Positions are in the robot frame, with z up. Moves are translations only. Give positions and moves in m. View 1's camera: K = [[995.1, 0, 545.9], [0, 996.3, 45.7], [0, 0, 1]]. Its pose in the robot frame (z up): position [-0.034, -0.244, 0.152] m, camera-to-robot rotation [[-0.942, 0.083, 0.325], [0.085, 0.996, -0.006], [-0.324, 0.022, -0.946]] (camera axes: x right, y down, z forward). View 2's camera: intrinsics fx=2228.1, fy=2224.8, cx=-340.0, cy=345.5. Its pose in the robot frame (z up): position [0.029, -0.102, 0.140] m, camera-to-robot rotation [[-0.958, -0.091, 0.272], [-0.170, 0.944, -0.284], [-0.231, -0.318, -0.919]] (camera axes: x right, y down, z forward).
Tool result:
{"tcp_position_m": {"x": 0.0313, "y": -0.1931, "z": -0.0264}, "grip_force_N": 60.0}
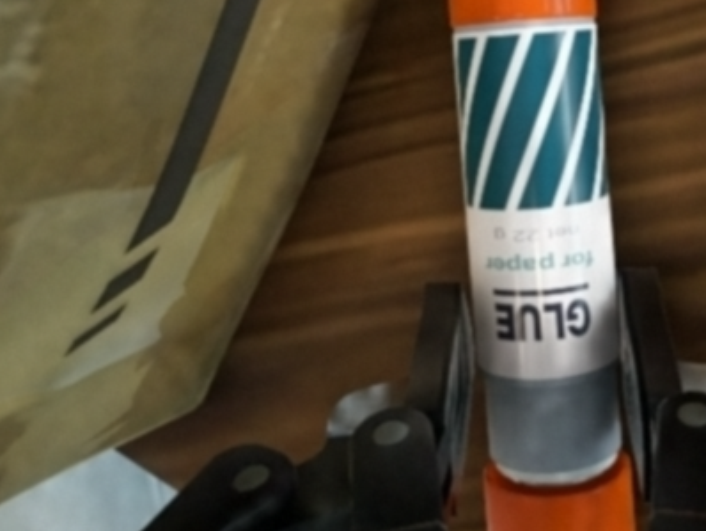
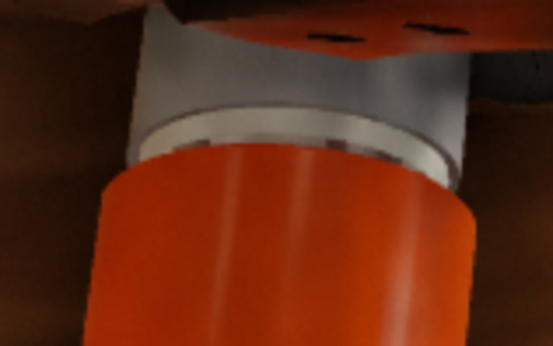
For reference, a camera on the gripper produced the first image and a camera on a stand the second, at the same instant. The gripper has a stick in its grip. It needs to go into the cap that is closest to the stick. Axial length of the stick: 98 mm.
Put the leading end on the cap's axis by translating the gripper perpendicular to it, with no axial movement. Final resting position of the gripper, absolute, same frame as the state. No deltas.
{"x": 0.0314, "y": -0.1931, "z": -0.0264}
